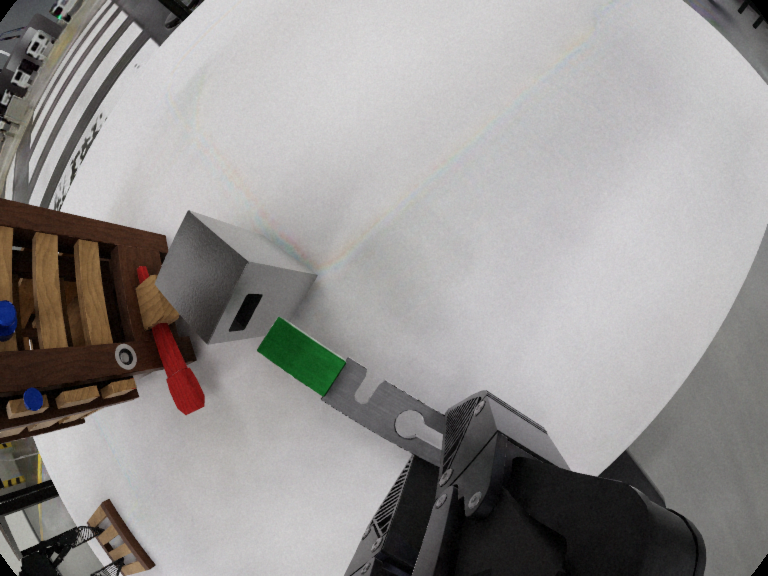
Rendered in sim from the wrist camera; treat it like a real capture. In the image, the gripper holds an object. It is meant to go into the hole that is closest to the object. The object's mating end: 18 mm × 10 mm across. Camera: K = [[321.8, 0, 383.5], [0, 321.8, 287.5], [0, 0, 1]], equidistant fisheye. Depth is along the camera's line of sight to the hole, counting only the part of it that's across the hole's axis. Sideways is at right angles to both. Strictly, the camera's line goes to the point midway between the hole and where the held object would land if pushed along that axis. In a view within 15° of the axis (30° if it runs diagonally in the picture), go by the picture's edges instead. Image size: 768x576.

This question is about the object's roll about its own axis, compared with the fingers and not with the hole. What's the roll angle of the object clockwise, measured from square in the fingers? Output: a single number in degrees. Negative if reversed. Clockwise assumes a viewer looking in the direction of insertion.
14.9
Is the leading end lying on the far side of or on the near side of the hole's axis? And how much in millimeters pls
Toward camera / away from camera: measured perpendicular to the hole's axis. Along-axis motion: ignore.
near side, 0.4 mm
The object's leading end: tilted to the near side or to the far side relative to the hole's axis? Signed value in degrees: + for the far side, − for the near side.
-9.0
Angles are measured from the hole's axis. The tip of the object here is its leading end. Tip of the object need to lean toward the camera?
No
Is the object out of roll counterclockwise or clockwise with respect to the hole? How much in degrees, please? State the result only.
clockwise, 15.5°
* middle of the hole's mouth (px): (245, 312)
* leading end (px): (269, 333)
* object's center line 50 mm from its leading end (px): (366, 397)
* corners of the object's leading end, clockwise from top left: (277, 315), (283, 317), (262, 350), (255, 350)
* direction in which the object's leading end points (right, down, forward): [-0.84, -0.54, 0.04]
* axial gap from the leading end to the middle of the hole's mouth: 16.2 mm
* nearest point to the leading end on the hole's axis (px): (269, 334)
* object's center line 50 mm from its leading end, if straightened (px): (360, 406)
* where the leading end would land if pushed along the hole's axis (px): (245, 312)
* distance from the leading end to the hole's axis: 0.4 mm
